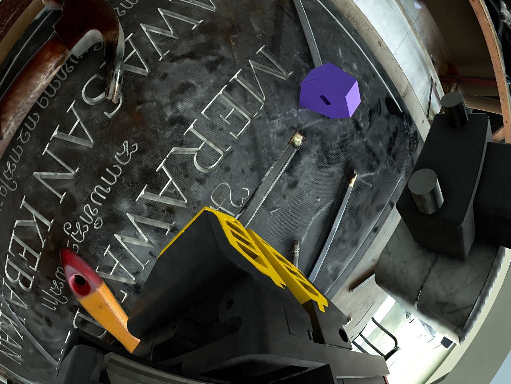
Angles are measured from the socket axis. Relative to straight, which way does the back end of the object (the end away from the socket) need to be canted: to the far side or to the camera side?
Far side
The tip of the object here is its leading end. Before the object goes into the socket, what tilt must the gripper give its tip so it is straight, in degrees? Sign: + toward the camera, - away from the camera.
+9°
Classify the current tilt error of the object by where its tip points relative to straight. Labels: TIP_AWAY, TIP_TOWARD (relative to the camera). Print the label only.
TIP_AWAY
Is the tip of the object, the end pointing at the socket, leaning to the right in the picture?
No
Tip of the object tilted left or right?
Left
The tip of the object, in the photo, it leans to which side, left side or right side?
left
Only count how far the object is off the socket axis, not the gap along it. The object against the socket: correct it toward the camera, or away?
away
